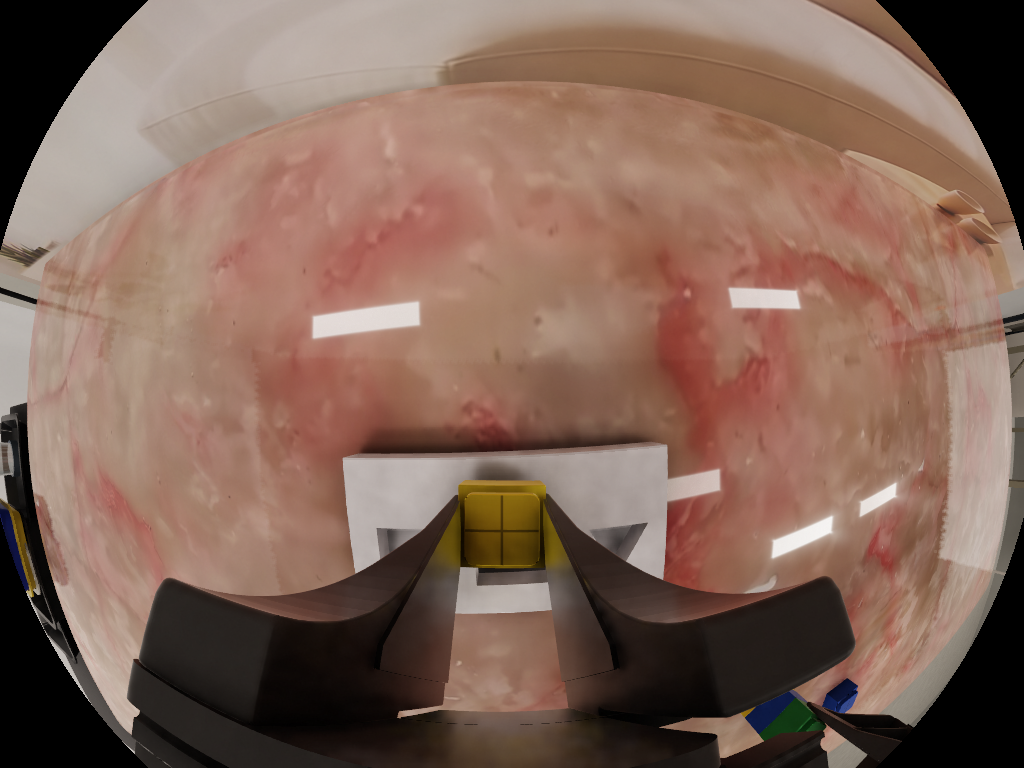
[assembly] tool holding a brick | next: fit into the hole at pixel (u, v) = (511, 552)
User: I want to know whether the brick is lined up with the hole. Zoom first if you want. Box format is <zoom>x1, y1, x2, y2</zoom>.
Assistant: <zoom>370, 410, 610, 650</zoom>
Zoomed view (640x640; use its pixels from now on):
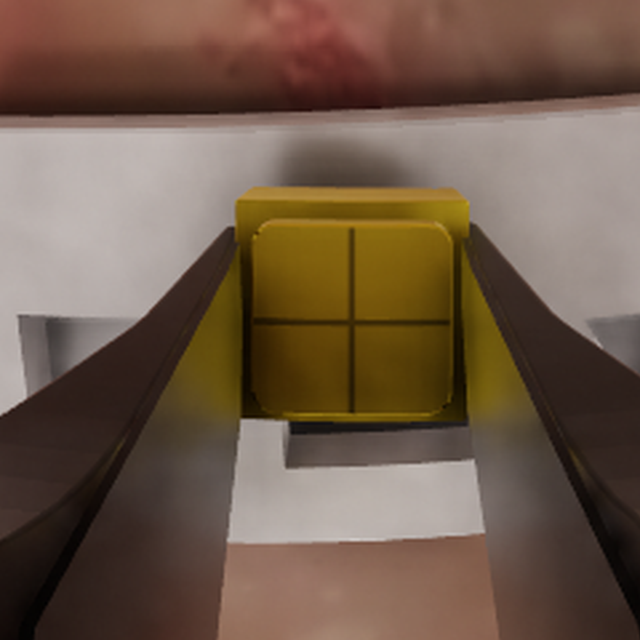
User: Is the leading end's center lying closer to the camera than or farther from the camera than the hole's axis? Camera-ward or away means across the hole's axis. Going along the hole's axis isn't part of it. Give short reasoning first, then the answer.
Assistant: Leading end at (353, 288), hole at (377, 380)
Gap along the axis ≈ 8.7 mm
Pushed straight in, it lands at (353, 273)
Its miss has a component of 107.8 px closer to the camera
Scale that way ≈ 5.56 px/mm
Offset = 107.8 / 5.56 = 19.4 mm
So: closer
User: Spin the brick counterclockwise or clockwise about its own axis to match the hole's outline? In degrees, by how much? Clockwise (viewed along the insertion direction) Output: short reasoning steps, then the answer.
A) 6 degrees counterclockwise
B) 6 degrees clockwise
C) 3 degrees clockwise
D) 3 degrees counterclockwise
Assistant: Across its leading end, its midline runs from (251, 286) to (455, 287)
Matched to the hole, that would run from (251, 290) to (455, 282)
So it's rolled about 3° clockwise
So: D
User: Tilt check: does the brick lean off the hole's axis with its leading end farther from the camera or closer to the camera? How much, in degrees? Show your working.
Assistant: Leading end at (353, 288)
20 mm back along its center line: (351, 316)
If it were straight, that would be at (353, 329)
The difference has a component of 12.8 px closer to the camera
At about 6.84 px/mm, that's 12.8 / 6.84 = 1.9 mm
Its rear end leans asin(1.9 / 20) = 5° that way, so its leading end points farther from the camera
So: farther, 5 degrees
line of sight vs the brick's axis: 11 degrees
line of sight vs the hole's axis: 22 degrees
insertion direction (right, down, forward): [-0.03, 0.08, 1.00]
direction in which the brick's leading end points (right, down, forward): [-0.02, 0.17, 0.99]
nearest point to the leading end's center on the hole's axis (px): (378, 399)
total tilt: 5 degrees
